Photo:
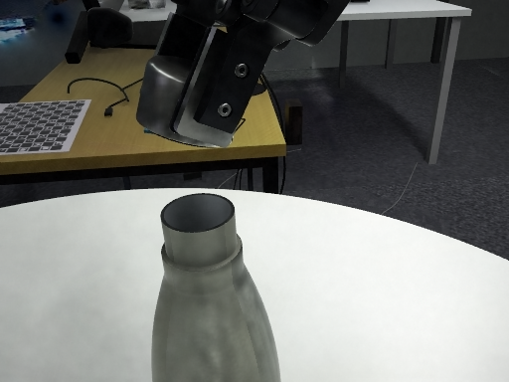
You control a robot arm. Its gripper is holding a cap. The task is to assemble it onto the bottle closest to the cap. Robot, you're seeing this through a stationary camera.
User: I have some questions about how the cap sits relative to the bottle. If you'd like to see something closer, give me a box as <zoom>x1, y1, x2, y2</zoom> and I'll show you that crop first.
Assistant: <zoom>80, 70, 290, 280</zoom>
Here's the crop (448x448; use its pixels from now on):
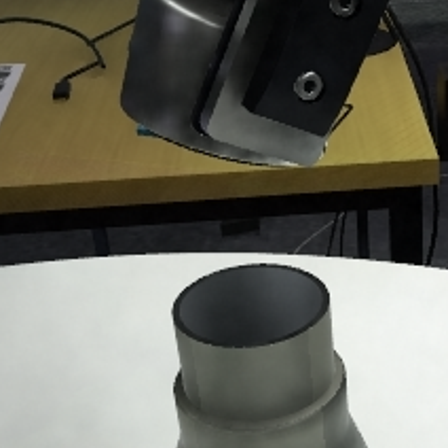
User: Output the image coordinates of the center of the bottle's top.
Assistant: (251, 302)
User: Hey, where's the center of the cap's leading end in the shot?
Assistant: (222, 132)
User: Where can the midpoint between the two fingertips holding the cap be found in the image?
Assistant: (203, 113)
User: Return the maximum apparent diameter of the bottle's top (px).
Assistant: 159 px
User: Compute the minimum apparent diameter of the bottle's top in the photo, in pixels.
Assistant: 84 px
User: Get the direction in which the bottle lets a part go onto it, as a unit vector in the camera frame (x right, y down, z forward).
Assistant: [0.03, 0.87, 0.50]
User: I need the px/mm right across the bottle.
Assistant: 5.0
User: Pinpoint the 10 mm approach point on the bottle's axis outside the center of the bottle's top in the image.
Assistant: (246, 259)
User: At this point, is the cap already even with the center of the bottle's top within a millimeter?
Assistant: No
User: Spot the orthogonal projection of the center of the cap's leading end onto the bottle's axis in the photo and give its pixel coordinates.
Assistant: (233, 142)
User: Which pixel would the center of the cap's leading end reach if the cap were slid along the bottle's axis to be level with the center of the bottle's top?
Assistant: (240, 290)
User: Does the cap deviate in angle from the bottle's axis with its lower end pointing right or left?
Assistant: Left
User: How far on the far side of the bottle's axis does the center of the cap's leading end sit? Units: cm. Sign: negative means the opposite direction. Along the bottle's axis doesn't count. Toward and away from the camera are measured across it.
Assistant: 0.53
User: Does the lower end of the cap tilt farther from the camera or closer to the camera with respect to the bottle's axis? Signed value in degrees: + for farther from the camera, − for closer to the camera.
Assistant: -6
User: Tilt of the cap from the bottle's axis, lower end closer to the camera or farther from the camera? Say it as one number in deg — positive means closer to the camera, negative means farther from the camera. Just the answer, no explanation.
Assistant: 6
